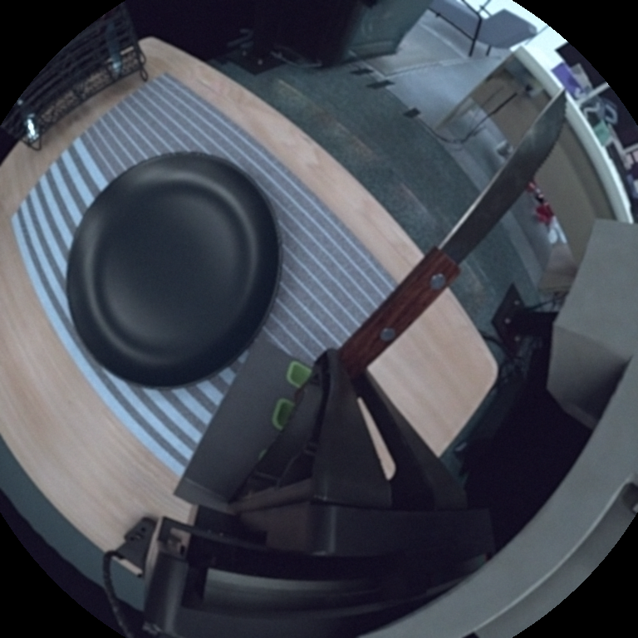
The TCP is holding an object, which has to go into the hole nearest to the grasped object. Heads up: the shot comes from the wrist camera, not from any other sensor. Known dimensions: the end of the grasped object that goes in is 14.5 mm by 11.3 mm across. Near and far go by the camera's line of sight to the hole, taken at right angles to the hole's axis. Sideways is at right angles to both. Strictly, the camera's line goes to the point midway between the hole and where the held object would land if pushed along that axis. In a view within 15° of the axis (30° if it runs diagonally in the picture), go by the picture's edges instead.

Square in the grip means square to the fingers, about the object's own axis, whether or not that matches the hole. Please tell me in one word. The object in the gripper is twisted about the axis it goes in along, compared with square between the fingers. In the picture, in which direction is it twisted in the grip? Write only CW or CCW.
CCW
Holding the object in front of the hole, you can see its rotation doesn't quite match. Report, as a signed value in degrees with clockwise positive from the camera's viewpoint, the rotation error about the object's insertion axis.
-13 degrees
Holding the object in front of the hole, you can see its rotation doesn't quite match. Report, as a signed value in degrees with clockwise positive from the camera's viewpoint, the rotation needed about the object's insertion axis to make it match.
+13 degrees
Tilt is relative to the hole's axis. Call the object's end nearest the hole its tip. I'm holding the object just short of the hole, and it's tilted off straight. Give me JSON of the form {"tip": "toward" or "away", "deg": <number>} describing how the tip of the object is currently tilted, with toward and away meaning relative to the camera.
{"tip": "away", "deg": 4}
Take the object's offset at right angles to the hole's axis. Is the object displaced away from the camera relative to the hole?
Yes
